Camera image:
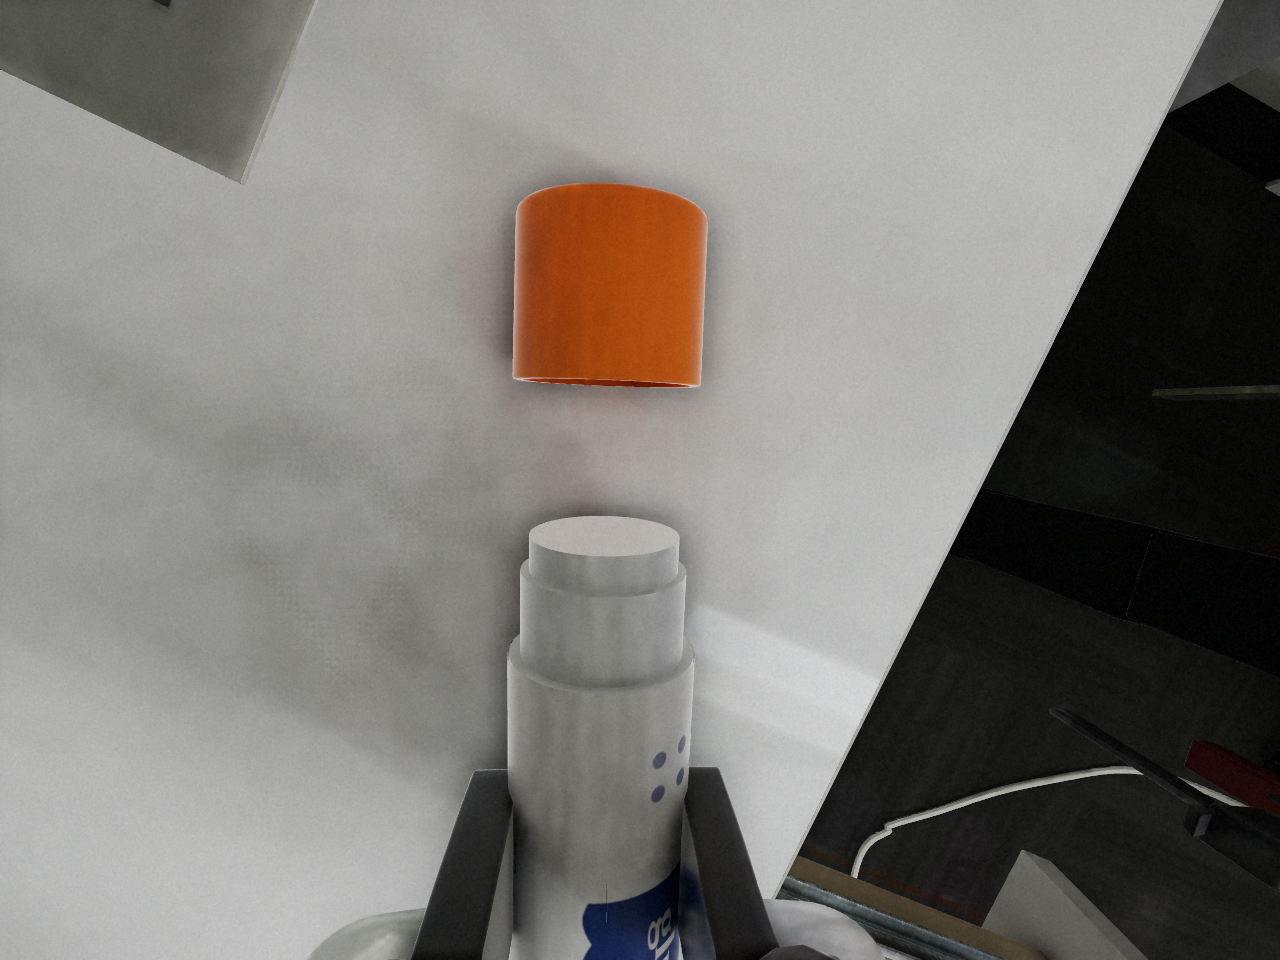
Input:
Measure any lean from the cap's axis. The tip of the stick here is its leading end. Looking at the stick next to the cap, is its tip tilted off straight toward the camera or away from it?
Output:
Its tip is tilted off toward the camera.
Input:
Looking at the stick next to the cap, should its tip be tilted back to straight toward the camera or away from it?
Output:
Its tip should be tilted back away from the camera.
